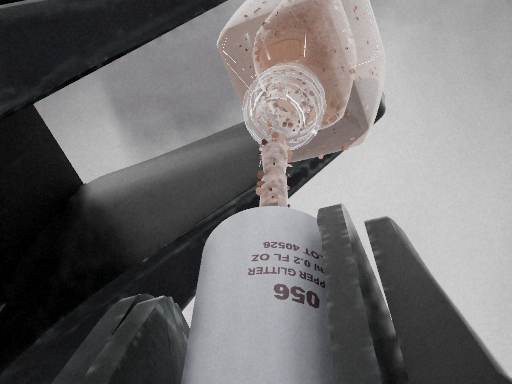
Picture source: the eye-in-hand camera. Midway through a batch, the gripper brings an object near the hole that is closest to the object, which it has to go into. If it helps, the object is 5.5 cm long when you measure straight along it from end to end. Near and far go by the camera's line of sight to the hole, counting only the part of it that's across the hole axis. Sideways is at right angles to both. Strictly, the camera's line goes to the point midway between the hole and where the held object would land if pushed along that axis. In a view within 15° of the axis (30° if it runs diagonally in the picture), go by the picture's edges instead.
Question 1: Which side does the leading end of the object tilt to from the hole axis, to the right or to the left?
left

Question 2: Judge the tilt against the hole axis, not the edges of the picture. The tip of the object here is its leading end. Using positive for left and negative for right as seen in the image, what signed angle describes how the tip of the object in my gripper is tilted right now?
11°
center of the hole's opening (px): (278, 119)
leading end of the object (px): (274, 140)
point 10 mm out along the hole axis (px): (263, 152)
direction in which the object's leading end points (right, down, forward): [0.04, -0.56, 0.83]
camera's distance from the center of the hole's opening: 9.0 cm

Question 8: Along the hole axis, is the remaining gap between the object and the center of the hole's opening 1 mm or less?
no
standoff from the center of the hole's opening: 0.59 cm
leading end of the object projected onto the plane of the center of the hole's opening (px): (283, 121)
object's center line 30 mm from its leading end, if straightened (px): (213, 282)
